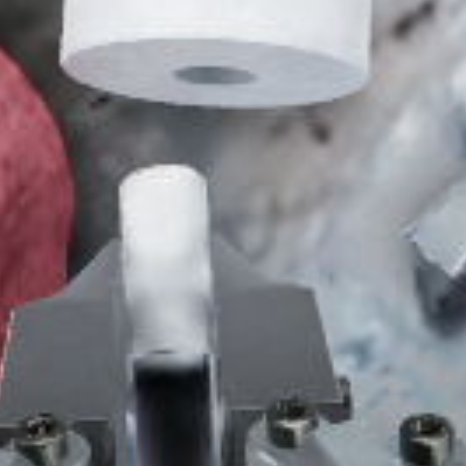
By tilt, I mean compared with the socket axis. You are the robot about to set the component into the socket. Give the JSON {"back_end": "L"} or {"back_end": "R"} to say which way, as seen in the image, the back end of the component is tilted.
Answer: {"back_end": "R"}
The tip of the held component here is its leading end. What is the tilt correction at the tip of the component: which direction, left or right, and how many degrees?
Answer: Right, 5.6°
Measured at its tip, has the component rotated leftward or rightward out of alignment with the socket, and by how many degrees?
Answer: Leftward, 5.6°
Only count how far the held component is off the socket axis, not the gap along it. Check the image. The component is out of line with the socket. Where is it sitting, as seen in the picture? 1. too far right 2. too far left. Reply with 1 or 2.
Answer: 2
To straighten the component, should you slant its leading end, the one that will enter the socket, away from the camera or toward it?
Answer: toward
